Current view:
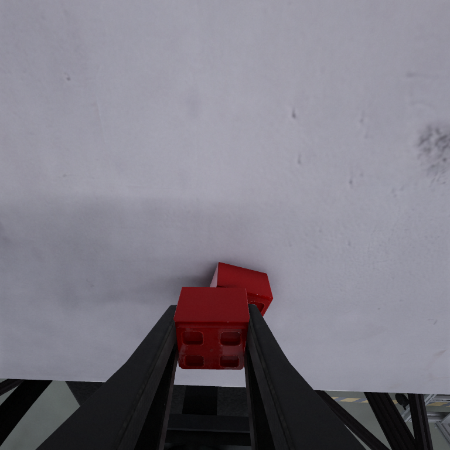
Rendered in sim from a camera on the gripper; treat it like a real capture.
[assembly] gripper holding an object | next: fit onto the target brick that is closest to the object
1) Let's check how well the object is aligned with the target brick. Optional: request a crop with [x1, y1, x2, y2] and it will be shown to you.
[130, 190, 340, 400]
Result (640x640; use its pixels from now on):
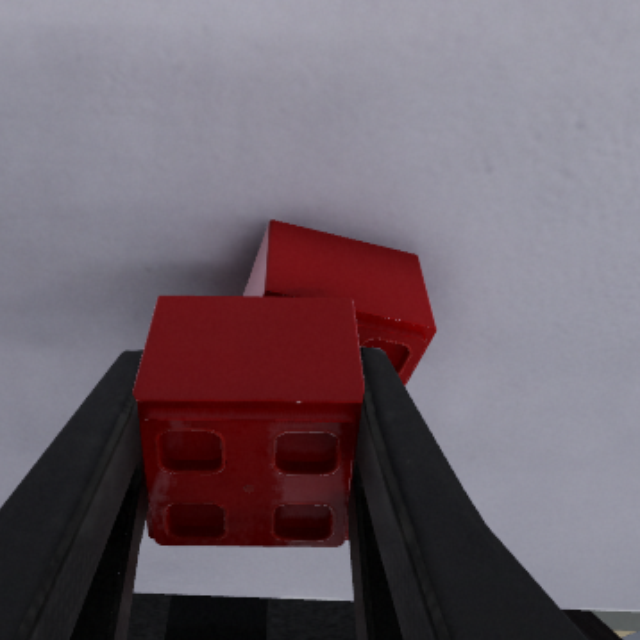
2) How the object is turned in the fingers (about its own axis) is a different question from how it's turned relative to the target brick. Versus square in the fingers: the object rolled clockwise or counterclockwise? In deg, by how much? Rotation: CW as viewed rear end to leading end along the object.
counterclockwise, 1°
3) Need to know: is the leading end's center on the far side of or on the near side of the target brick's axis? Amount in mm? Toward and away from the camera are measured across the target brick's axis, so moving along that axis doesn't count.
near side, 6.9 mm
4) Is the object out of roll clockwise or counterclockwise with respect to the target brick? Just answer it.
counterclockwise
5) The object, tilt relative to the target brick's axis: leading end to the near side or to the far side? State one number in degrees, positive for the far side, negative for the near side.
1
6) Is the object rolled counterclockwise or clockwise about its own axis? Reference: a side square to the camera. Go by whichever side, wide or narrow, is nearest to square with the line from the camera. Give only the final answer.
counterclockwise
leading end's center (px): x=255, y=365
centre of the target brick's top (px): x=325, y=378
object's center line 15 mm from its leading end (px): x=251, y=448
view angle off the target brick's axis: 51°
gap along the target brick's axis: 3.1 mm
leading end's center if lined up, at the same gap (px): x=326, y=393
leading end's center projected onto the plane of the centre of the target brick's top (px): x=256, y=350
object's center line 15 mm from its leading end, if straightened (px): x=249, y=450
